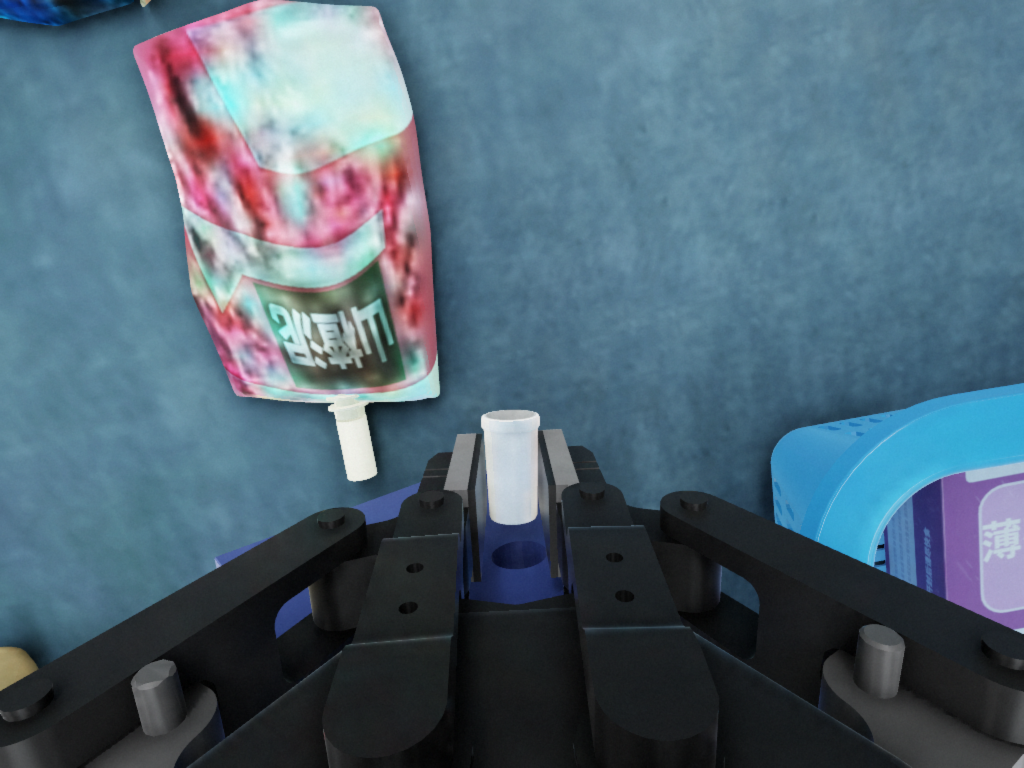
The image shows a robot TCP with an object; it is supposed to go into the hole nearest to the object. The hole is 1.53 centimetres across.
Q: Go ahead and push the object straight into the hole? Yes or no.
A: No. Tilt the object's back end 4° left and 4° closer to the camera, pivoting on its leading end. Shift the object 1.8 mm farther from the camera. Then guide it straight in.
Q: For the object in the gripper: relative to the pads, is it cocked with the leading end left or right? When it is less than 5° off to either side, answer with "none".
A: none
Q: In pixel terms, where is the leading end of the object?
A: [513, 516]
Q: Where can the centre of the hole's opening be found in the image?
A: [519, 554]
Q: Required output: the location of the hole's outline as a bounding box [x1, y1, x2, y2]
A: [491, 540, 547, 569]
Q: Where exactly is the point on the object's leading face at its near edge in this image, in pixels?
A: [514, 526]
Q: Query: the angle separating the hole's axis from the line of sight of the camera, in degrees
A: 62°
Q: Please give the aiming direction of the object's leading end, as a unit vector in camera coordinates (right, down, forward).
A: [0.03, 0.99, 0.15]
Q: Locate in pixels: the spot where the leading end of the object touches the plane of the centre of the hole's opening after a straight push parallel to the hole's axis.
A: [518, 557]
